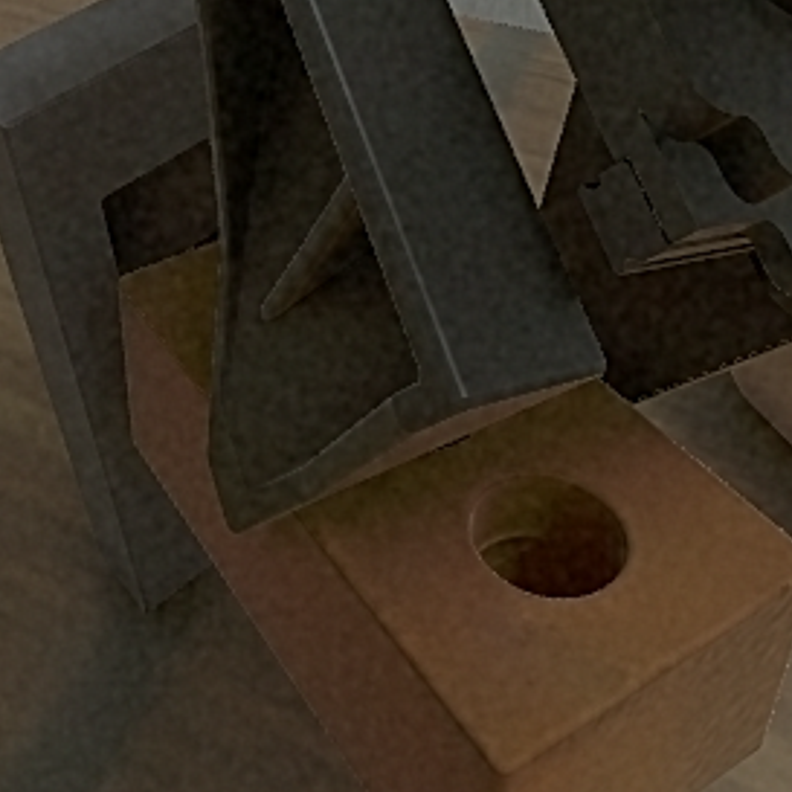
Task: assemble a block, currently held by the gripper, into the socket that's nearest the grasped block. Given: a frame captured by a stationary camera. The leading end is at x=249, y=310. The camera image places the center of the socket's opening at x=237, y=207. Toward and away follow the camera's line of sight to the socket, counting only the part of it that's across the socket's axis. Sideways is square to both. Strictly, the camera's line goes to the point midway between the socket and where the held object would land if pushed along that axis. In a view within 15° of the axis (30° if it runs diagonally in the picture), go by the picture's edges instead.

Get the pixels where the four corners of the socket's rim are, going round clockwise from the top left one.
x=99, y=199, x=336, y=62, x=348, y=213, x=137, y=351
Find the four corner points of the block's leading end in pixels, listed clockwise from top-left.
x=114, y=276, x=367, y=183, x=362, y=338, x=129, y=438
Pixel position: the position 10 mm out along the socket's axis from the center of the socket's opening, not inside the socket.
x=269, y=232
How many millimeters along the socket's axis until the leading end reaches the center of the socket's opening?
10.0 mm
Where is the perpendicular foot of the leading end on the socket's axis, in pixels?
x=269, y=233
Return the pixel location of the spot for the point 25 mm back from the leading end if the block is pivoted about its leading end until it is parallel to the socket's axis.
x=336, y=386
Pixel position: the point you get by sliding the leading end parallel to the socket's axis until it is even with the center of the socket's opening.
x=218, y=282
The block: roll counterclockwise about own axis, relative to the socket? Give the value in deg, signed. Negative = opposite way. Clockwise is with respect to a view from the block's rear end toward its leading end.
-8
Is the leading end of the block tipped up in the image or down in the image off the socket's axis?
Up
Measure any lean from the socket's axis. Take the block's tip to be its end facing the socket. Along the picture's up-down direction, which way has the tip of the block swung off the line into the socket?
Upward
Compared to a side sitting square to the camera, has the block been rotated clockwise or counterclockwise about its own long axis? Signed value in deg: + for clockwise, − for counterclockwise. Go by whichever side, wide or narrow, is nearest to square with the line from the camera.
+30
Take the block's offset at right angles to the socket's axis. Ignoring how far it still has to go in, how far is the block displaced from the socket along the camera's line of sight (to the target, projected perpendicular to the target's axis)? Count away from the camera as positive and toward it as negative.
+10.5 mm
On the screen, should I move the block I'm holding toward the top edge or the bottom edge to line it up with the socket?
top
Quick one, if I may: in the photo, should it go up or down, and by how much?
Up, 13.6 mm
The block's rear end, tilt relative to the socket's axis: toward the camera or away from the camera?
Toward
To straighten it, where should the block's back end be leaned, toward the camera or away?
It should be leaned away from the camera.
